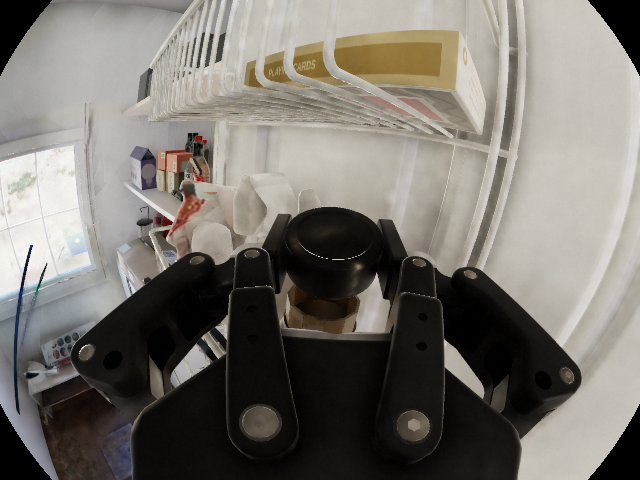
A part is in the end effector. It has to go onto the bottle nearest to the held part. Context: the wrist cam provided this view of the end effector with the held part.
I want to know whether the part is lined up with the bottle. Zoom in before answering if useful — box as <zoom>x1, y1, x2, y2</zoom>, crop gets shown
<zoom>260, 210, 400, 350</zoom>
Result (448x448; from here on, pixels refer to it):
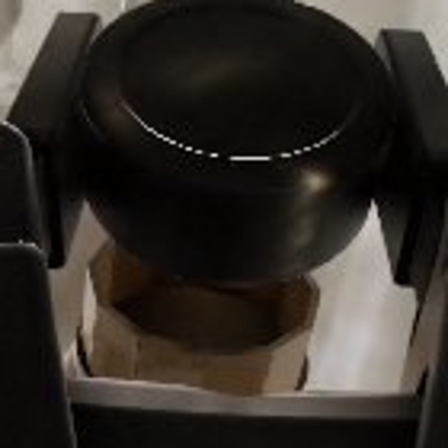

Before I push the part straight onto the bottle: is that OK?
No. Tilt the part's upper end 3° to the right and 17° away from the viewer, pivoting on its bottom. Then push it straight on.
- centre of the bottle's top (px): (205, 279)
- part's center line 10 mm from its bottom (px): (233, 119)
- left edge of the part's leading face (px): (84, 150)
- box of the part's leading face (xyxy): [82, 78, 372, 286]
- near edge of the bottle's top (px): (191, 355)
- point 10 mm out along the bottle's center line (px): (214, 228)
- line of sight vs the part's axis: 46°
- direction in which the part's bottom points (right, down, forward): [-0.03, 0.77, 0.63]
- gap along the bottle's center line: 20.6 mm
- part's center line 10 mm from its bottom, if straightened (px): (239, 108)
